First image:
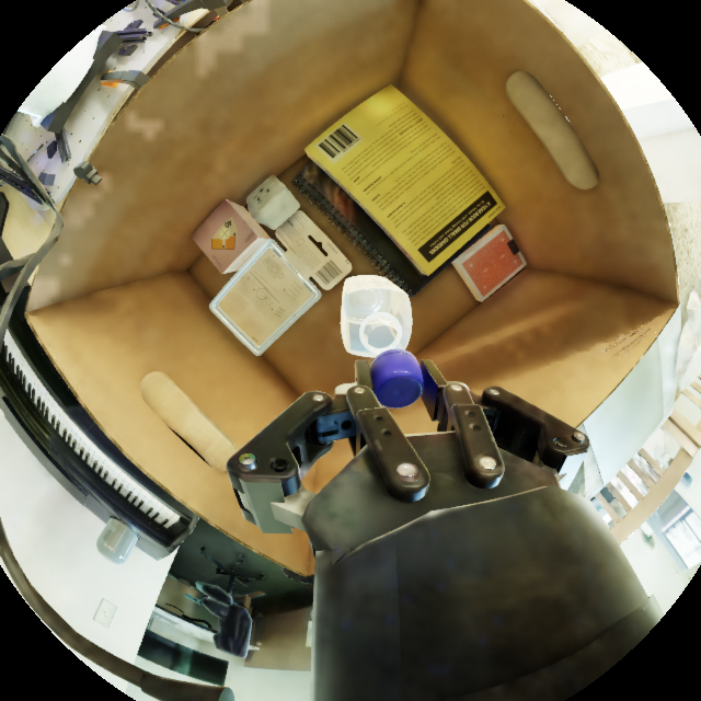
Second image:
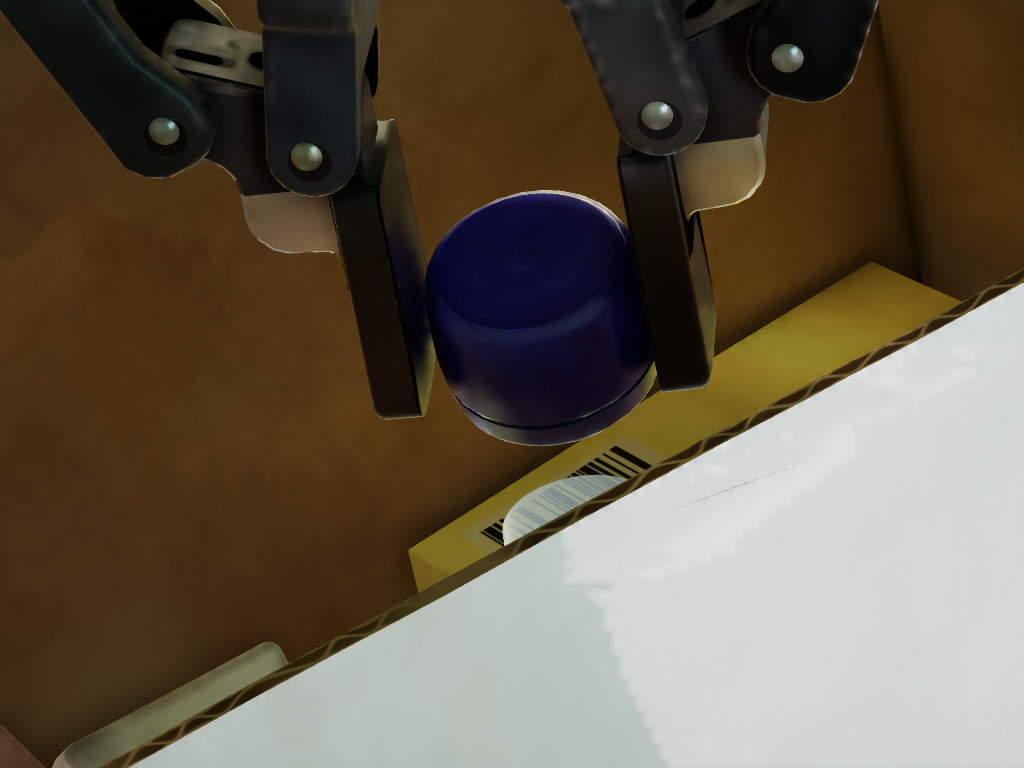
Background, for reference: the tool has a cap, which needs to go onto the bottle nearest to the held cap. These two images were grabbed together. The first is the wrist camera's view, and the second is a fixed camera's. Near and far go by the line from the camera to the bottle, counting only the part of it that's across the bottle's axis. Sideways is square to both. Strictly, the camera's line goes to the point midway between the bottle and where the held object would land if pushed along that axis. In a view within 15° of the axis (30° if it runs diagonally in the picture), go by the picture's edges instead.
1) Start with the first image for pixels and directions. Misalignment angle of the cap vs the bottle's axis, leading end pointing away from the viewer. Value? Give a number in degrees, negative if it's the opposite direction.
-13.6

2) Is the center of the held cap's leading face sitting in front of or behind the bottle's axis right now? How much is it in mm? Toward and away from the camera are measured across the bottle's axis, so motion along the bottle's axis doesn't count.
7.7 mm behind

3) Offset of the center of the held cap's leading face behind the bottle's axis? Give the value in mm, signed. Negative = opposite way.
+7.7
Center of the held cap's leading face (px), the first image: [394, 367]
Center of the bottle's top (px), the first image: [383, 340]
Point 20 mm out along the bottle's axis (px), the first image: [387, 350]
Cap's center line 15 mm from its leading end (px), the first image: [397, 384]
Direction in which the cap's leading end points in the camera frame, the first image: [-0.01, -0.58, 0.82]
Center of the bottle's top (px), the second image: [578, 519]
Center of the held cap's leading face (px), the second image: [557, 367]
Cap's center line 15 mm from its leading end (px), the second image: [536, 295]
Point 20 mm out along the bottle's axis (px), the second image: [555, 407]
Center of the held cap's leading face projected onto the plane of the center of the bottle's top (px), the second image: [593, 546]
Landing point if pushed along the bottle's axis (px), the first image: [387, 350]
